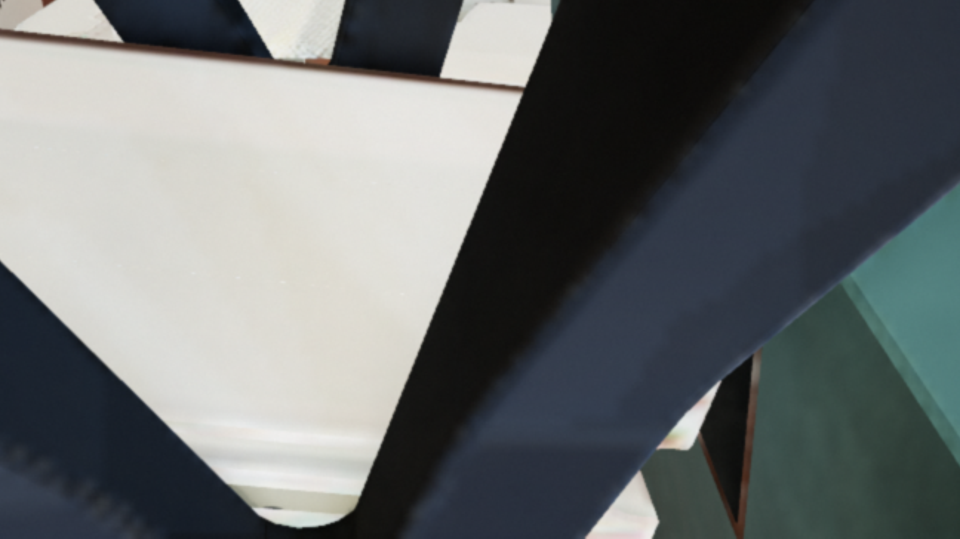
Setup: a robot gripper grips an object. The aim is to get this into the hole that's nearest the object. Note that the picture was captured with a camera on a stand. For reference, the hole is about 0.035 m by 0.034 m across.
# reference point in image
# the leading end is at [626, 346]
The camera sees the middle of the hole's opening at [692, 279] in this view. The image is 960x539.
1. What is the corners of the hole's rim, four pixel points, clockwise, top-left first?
[648, 48], [762, 246], [741, 537], [647, 299]
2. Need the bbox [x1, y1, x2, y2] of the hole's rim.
[647, 48, 762, 537]
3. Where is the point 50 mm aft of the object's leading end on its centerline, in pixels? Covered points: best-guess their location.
[75, 302]
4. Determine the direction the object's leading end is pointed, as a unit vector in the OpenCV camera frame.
[0.99, 0.09, 0.07]
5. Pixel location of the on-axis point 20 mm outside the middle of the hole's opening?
[492, 301]
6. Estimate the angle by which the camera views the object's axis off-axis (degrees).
69°
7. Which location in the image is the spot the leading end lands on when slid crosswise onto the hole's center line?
[602, 289]
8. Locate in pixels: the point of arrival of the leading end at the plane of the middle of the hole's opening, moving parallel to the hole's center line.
[725, 335]
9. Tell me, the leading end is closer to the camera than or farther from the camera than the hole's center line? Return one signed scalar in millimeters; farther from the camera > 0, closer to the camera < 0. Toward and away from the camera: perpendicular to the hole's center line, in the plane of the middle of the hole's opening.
-8.3
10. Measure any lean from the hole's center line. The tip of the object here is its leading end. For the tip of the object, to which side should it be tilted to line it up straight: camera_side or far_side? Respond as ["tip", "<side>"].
["tip", "camera_side"]
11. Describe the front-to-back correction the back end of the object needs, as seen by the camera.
Leaning away from the camera
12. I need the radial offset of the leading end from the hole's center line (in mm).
10.0 mm
